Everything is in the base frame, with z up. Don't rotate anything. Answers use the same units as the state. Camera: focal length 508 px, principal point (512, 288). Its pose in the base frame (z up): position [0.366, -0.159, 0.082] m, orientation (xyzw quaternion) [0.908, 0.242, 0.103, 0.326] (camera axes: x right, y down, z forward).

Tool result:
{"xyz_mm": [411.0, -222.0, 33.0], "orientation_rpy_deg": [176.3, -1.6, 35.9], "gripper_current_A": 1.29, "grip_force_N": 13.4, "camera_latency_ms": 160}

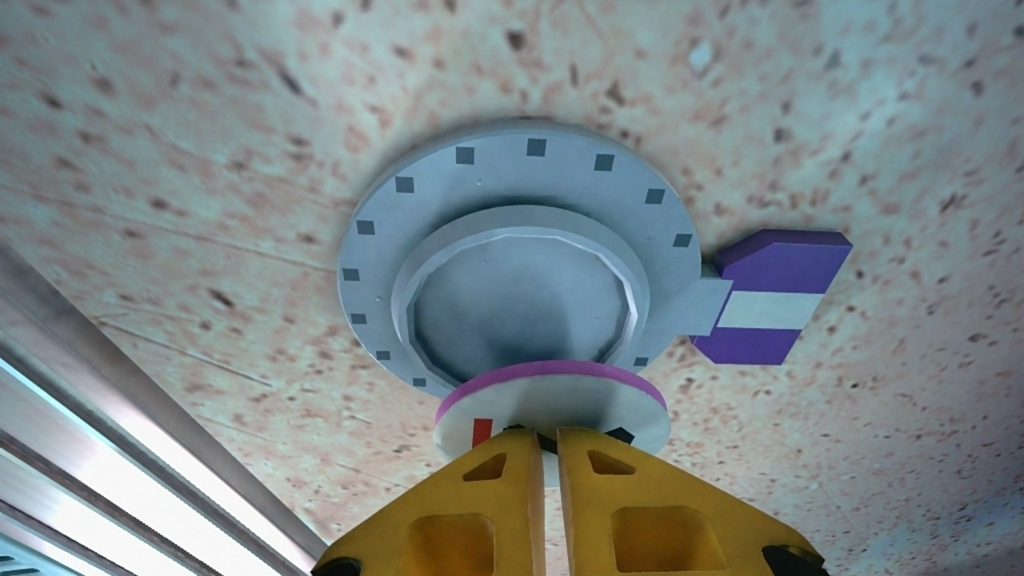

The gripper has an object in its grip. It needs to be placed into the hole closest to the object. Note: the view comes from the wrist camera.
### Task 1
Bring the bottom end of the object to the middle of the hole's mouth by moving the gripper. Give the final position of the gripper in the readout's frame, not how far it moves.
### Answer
[403.5, -217.8, 16.7]
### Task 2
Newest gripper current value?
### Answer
1.29 A
